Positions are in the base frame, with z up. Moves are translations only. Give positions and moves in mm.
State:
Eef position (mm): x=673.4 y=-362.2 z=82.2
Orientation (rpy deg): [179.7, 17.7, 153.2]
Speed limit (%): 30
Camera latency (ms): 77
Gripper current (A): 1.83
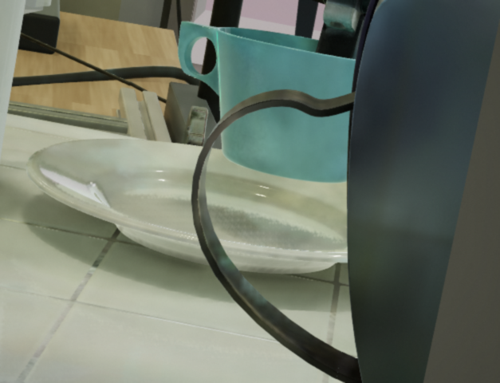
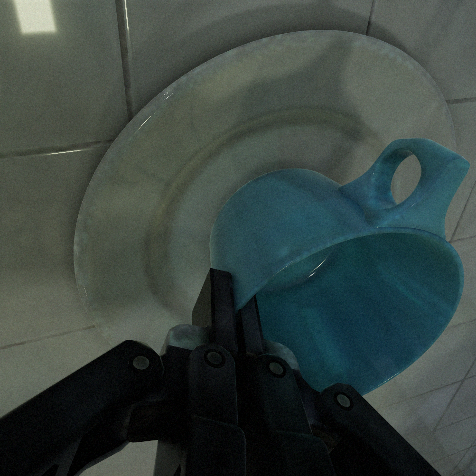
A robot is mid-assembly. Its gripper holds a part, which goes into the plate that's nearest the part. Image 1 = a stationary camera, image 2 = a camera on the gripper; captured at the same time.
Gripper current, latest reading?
1.83 A
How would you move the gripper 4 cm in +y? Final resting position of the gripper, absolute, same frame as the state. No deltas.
x=673.4 y=-322.2 z=82.2
